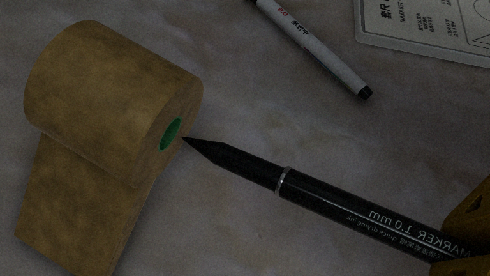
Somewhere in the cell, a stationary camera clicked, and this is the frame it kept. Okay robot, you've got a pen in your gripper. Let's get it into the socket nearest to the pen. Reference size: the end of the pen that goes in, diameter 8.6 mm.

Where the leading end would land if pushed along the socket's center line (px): (170, 131)
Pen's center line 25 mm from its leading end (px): (242, 163)
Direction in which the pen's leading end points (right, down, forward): [-0.88, -0.36, 0.31]
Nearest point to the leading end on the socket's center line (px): (180, 140)

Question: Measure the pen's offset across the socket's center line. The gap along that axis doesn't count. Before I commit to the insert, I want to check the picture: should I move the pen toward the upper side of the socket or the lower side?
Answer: Move it toward the lower side in the picture.

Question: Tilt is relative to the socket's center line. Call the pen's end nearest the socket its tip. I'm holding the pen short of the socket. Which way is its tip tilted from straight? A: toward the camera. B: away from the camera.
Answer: B
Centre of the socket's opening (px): (170, 133)
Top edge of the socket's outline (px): (179, 118)
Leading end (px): (181, 137)
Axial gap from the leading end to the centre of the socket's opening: 5 mm

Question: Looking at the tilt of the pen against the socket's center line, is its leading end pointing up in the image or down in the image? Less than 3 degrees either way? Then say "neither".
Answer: Down

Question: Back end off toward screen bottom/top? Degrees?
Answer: Toward screen top, 5.8°
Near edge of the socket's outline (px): (165, 131)
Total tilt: 12.4 degrees
